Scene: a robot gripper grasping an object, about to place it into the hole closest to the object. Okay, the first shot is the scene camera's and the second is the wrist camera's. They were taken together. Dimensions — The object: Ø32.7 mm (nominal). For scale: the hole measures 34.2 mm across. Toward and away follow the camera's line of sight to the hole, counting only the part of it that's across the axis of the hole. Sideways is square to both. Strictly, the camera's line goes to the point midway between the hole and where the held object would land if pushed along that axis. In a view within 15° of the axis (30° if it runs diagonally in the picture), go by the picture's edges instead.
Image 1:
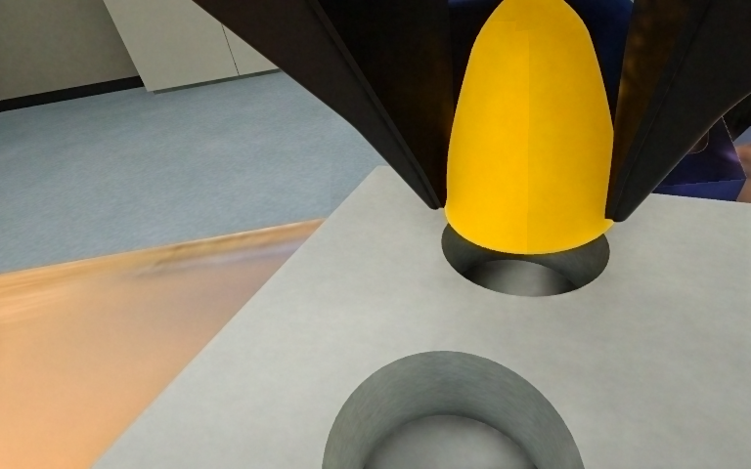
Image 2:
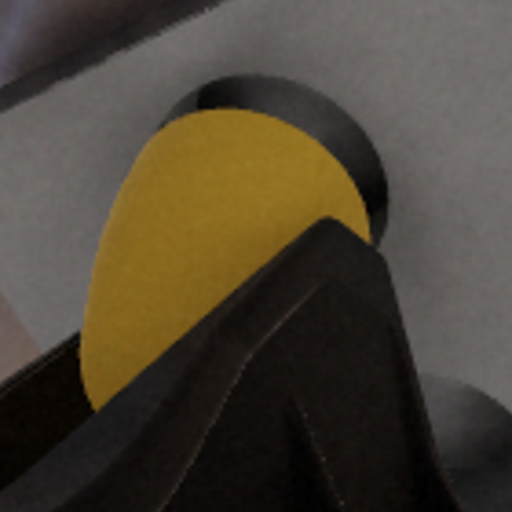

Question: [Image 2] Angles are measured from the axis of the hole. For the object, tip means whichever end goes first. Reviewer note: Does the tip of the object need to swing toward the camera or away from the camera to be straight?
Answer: The tip needs to swing 4° away from the camera.
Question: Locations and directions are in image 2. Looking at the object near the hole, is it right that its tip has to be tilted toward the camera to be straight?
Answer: No
